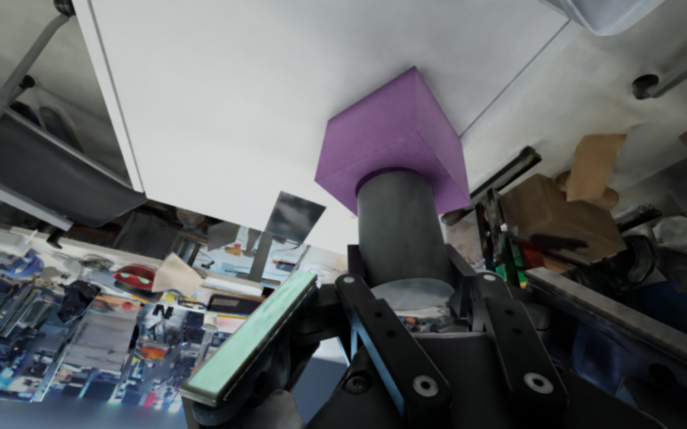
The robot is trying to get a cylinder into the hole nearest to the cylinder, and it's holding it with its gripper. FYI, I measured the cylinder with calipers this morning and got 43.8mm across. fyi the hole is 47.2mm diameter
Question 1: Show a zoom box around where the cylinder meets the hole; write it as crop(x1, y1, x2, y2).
crop(290, 140, 500, 350)
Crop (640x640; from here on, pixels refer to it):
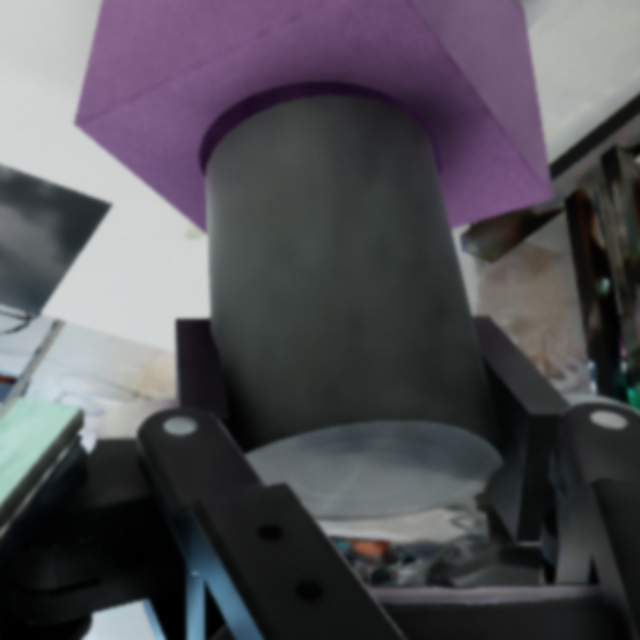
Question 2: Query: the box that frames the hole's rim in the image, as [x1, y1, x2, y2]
[199, 81, 442, 233]
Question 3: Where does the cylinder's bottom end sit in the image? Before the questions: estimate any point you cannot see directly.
[317, 170]
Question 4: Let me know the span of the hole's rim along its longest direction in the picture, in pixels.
243 px
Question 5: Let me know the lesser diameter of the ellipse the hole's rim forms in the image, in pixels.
152 px
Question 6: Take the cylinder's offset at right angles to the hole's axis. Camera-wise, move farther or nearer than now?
Farther
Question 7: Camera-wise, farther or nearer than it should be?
Nearer
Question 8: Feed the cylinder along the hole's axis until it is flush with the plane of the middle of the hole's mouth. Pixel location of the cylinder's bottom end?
[317, 156]
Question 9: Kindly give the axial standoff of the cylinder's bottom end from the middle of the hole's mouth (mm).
3.4 mm
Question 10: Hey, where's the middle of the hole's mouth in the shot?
[318, 165]
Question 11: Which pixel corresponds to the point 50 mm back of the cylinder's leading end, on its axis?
[350, 406]
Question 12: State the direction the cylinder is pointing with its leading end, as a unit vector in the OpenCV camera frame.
[-0.01, -0.81, 0.58]
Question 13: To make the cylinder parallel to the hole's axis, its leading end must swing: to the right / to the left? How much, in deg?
right, 7°
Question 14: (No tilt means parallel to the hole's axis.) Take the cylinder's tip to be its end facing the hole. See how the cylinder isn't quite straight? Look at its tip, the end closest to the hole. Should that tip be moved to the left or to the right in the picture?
Right
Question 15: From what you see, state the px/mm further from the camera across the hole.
3.2
